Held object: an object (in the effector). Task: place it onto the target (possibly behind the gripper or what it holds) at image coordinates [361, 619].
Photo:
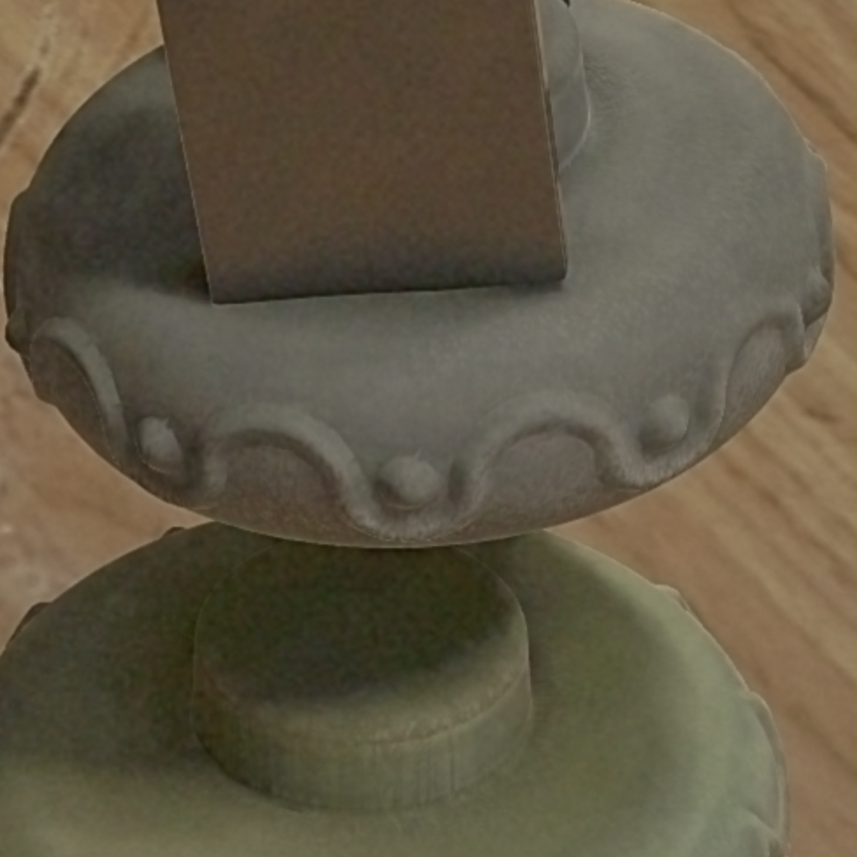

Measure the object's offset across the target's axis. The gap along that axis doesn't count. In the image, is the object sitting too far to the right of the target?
Yes
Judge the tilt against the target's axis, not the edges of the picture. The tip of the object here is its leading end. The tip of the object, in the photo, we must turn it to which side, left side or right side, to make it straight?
left
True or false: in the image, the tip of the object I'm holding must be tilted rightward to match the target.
False
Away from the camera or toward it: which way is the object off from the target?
away
